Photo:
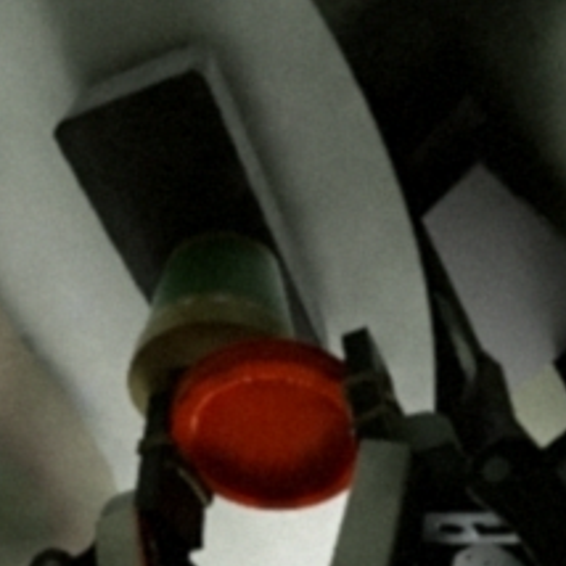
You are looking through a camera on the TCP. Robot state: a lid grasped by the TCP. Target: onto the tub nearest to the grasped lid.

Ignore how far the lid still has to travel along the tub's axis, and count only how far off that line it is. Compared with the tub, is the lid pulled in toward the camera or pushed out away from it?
Pushed out
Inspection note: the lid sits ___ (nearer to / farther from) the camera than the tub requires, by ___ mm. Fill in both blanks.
Farther from, 2.4 mm
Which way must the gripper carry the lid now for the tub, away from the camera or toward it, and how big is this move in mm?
Toward the camera, 2.4 mm.
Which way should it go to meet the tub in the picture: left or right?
Left
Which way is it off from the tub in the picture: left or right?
Right
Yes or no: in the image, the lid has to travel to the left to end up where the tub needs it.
Yes
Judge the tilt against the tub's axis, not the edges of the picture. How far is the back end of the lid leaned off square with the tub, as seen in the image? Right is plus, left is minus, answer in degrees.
-6.3°
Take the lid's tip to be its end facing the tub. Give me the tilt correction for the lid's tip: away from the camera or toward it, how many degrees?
Toward the camera, 8.7°
